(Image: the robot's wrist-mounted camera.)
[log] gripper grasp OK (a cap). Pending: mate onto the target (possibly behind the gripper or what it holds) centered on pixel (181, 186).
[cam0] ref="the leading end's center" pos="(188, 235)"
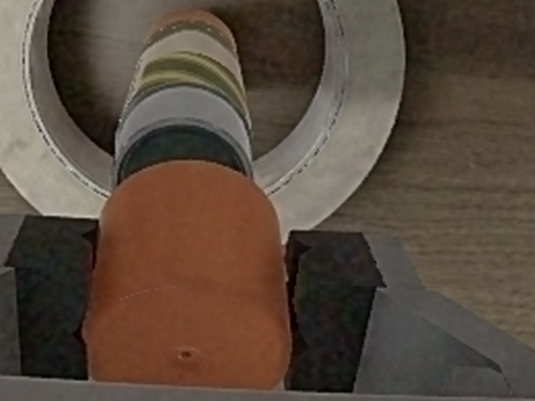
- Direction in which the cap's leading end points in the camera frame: [0.04, -0.69, 0.72]
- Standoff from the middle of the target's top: 18.9 mm
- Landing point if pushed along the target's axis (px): (190, 185)

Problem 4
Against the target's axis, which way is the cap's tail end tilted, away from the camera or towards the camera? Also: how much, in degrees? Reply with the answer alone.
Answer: 12° away

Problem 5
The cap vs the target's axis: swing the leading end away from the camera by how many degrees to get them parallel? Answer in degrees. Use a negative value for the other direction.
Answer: 12

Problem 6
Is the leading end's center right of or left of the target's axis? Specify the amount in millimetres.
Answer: 1.5 mm right
